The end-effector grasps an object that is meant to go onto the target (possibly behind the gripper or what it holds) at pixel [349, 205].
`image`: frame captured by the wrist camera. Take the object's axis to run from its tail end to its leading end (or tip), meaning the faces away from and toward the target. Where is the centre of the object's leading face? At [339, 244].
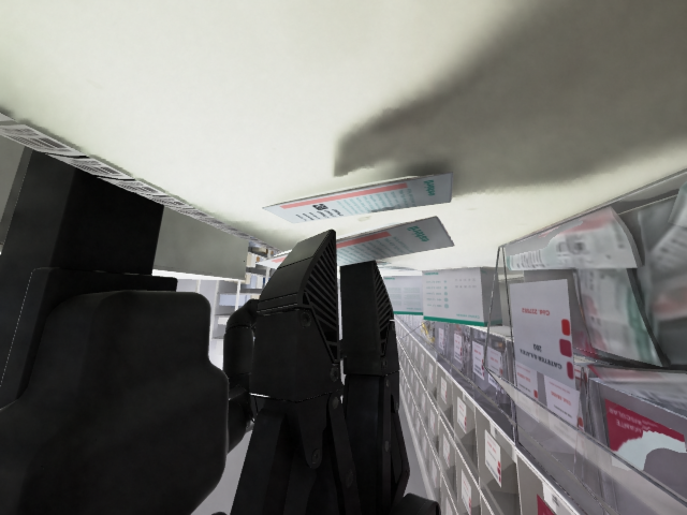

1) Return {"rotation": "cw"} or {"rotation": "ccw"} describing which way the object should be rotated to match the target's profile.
{"rotation": "cw"}
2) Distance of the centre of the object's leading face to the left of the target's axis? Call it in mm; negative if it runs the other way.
6
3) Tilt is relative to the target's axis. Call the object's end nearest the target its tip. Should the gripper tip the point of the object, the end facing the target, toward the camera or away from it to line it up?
Toward the camera
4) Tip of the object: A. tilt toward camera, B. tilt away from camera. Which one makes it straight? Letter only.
A
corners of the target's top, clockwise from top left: [259, 207], [454, 171], [451, 202], [293, 223]
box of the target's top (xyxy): [259, 171, 454, 223]
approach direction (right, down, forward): [0.03, -0.98, 0.17]
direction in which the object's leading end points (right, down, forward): [0.03, -0.95, 0.32]
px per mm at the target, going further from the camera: 0.6
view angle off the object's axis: 68 degrees
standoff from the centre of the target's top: 28 mm
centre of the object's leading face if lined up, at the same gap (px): [348, 246]
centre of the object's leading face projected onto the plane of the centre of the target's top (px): [341, 201]
